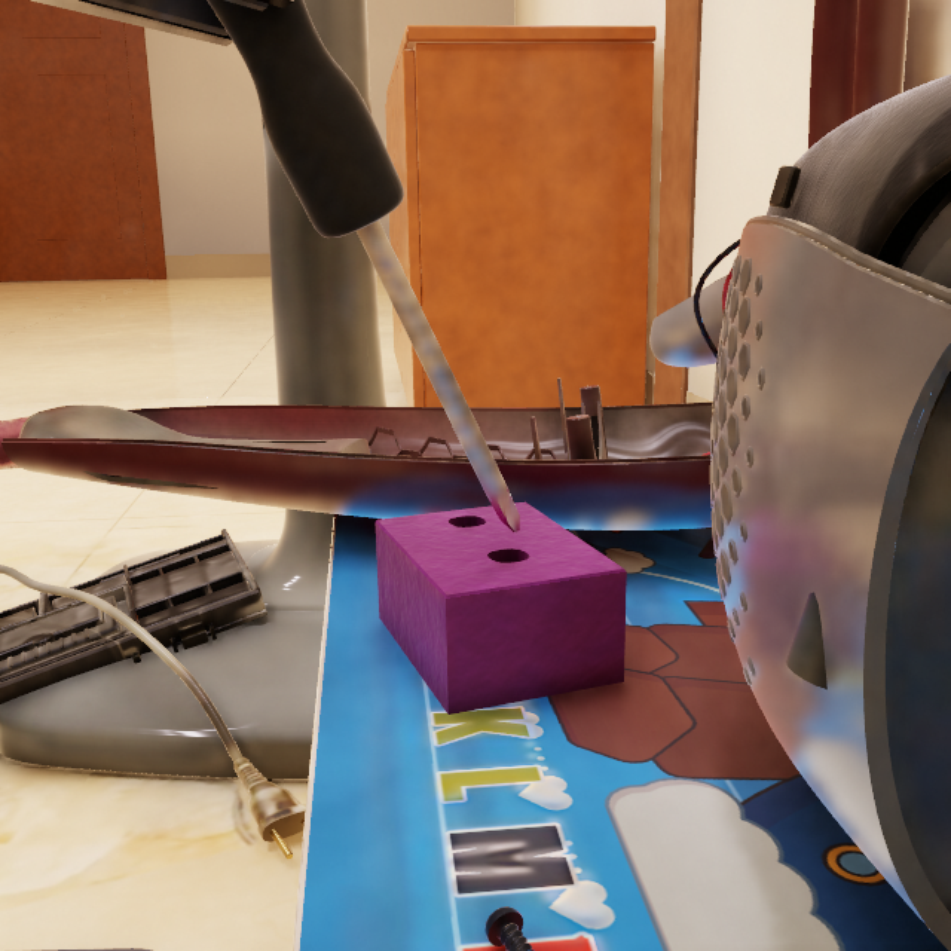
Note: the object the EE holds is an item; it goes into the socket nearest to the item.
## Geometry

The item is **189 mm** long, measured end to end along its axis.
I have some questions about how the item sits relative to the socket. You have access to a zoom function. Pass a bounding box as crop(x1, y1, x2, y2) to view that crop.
crop(370, 410, 570, 610)
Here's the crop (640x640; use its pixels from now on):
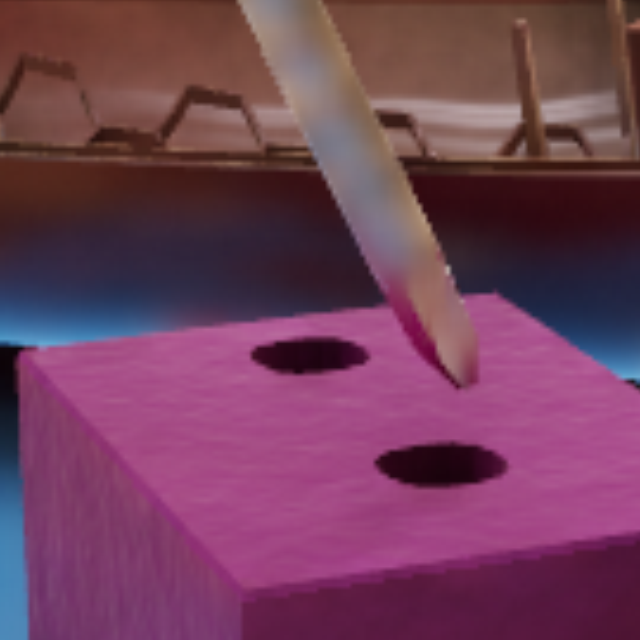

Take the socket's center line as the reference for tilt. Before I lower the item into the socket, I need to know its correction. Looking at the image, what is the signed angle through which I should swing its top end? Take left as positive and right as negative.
-22.8°

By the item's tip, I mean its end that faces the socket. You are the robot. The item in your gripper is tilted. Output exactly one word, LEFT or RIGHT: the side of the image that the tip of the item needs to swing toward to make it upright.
LEFT

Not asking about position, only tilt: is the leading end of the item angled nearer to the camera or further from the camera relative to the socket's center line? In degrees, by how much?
further, 11.2 deg

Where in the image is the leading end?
x=467, y=386

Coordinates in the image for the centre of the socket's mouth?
x=441, y=464

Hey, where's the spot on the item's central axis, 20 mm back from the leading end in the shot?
x=348, y=141

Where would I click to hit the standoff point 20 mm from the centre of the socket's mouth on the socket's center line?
x=439, y=180

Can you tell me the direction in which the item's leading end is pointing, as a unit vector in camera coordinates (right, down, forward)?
[0.41, 0.82, 0.39]

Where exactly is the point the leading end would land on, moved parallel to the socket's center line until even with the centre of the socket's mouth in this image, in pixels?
x=468, y=460

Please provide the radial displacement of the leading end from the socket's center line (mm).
1.9 mm
